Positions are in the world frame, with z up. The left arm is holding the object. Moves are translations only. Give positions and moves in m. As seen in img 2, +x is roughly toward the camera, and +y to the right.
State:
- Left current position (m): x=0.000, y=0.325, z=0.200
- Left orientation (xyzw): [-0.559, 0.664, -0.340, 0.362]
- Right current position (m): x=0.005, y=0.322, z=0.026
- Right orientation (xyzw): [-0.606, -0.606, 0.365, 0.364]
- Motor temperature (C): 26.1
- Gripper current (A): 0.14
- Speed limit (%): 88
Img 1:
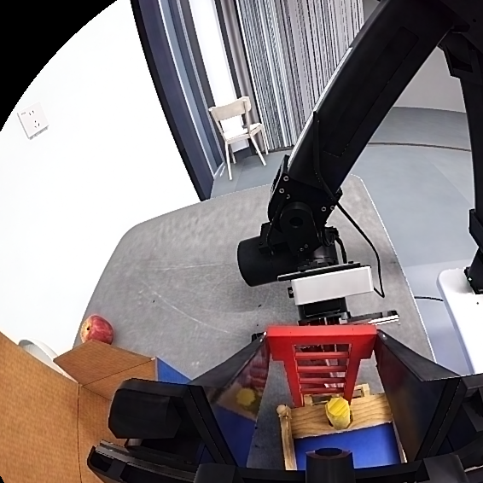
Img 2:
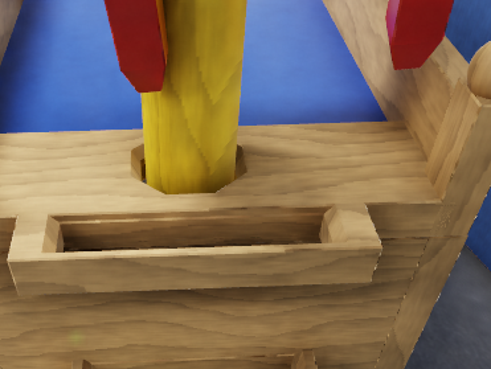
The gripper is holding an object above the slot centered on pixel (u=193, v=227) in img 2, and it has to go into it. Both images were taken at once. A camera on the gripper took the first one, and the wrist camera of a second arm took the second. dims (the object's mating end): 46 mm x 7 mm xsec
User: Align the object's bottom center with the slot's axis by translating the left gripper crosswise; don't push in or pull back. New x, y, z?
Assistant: x=0.010, y=0.312, z=0.200
